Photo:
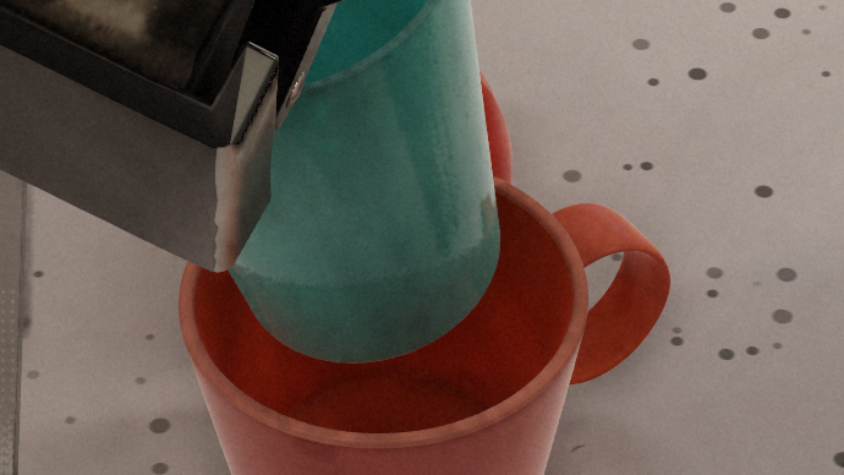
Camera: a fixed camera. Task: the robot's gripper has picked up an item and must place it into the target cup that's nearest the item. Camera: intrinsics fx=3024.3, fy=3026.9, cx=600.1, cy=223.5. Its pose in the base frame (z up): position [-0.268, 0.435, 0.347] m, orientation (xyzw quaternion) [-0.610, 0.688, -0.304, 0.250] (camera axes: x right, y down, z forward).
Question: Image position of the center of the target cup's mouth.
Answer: (384, 290)

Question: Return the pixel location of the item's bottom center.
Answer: (373, 259)

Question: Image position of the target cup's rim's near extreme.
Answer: (389, 432)

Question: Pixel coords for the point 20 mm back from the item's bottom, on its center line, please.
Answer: (343, 173)

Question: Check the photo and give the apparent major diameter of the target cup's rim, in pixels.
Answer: 381

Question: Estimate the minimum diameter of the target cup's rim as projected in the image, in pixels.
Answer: 267

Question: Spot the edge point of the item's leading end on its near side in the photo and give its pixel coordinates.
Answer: (380, 365)

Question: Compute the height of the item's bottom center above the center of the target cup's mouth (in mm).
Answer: 4

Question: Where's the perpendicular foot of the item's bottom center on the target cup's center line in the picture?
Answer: (383, 270)

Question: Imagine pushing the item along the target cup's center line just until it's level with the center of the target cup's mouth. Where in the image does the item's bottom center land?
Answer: (373, 279)

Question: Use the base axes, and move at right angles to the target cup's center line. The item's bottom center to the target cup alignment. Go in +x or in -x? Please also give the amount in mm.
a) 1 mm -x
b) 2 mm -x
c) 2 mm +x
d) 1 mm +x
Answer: b

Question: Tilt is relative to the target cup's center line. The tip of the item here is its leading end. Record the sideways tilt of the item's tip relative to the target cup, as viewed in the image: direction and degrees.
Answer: Right, 10°

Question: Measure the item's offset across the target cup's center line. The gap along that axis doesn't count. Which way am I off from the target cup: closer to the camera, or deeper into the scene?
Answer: Deeper into the scene.

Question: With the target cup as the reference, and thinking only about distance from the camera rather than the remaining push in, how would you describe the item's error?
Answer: Further from the camera than the target

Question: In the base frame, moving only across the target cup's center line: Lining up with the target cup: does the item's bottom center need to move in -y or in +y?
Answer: -y

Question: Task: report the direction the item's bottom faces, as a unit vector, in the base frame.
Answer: [0.13, -0.19, -0.97]

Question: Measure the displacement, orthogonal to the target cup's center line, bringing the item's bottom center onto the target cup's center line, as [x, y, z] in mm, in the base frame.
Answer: [-2.4, -1.3, 0.0]

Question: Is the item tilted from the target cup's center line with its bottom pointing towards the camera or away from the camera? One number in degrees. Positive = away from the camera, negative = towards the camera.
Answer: +8

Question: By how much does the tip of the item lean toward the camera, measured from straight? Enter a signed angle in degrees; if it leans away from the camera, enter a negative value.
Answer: -8°

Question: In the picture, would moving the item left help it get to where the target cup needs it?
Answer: No

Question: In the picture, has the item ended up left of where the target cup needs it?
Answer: Yes
